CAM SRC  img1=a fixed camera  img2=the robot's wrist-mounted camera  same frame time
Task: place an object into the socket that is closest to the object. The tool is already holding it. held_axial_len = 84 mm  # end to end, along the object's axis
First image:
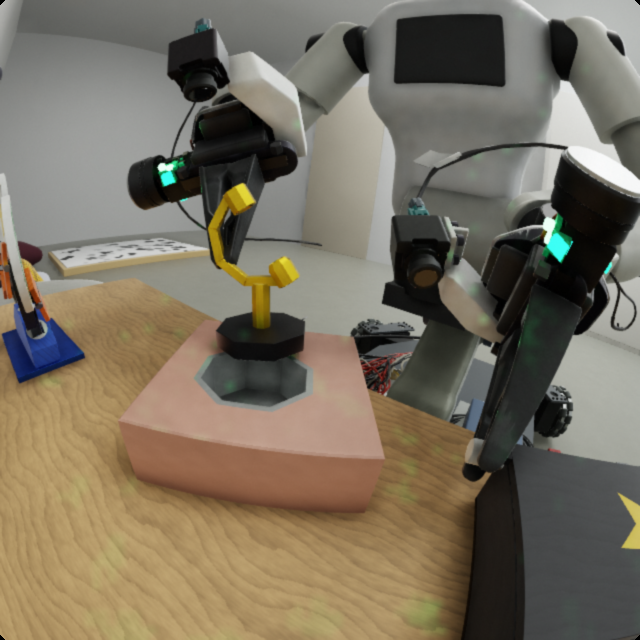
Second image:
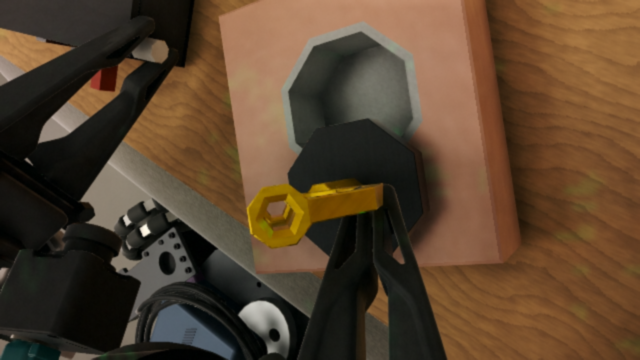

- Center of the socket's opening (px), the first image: (255,374)
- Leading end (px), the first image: (262,342)
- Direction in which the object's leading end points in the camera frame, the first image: [-0.04, 0.94, 0.34]
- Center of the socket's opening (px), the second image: (346,104)
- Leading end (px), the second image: (361,189)
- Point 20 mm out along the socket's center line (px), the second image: (317,100)
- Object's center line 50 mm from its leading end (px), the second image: (292,206)
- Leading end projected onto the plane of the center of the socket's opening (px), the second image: (364,189)
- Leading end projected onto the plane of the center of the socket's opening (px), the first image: (262,345)

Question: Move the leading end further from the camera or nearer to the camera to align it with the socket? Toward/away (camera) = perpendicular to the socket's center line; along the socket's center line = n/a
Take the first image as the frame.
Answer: Nearer

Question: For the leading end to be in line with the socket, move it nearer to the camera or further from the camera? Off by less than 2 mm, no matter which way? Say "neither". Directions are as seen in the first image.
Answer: Nearer

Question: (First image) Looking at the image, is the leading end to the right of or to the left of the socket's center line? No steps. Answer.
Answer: Right

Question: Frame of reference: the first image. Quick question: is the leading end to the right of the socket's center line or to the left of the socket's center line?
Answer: Right

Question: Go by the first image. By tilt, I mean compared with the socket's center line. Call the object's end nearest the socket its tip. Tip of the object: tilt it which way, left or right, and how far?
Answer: 5° to the left

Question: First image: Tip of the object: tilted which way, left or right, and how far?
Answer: 5° to the right

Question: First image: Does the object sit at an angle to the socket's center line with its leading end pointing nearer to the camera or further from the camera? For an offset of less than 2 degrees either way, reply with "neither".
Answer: neither

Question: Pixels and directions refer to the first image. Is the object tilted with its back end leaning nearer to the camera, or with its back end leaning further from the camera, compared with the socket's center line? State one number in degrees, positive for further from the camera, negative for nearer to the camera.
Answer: 1
